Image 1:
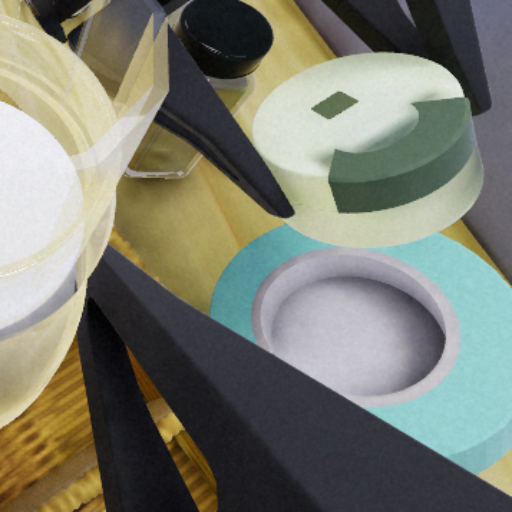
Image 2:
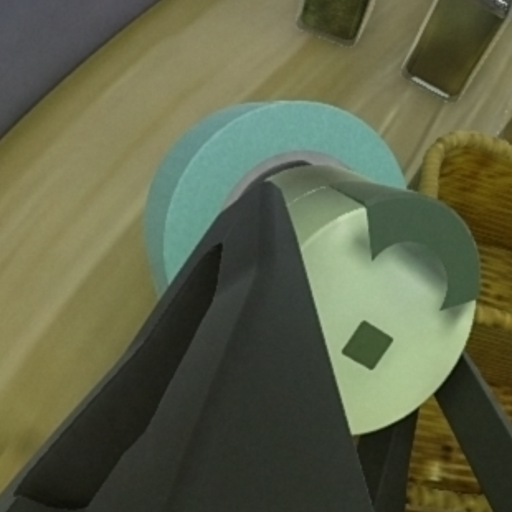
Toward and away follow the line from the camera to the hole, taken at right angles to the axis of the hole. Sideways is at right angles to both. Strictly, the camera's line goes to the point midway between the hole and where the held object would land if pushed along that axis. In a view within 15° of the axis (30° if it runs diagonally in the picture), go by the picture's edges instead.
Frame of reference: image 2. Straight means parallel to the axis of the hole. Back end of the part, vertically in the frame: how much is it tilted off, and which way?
3.4°, down
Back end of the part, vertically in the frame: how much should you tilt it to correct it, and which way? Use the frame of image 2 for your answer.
3.4°, up
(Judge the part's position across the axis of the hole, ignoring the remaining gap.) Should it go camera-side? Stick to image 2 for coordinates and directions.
No.
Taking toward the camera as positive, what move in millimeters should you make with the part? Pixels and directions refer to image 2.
-23.8 mm
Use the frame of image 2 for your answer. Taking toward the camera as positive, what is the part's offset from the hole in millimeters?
23.8 mm
